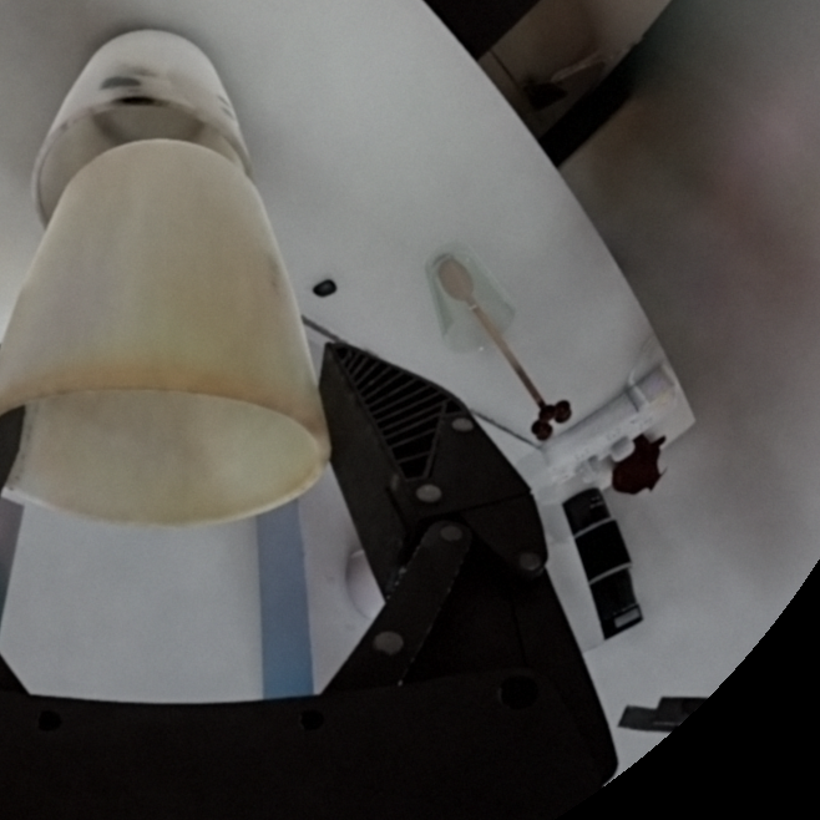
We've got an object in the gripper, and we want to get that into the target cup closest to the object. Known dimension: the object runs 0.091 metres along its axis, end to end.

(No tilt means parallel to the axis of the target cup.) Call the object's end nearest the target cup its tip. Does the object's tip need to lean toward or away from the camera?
It needs to lean away from the camera.
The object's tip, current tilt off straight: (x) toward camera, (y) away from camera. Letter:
x
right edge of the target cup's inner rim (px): (248, 205)
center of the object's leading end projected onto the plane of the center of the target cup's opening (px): (162, 192)
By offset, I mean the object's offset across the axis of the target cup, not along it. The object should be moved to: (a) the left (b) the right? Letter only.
a
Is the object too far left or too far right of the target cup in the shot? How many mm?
Right, 6.7 mm
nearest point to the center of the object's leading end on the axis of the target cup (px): (140, 227)
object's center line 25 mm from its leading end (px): (159, 272)
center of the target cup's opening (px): (142, 201)
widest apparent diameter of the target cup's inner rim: 211 px
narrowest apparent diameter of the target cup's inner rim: 170 px
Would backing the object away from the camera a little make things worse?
No
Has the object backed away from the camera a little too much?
No
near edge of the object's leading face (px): (166, 137)
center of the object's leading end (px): (161, 218)
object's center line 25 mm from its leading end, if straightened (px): (159, 269)
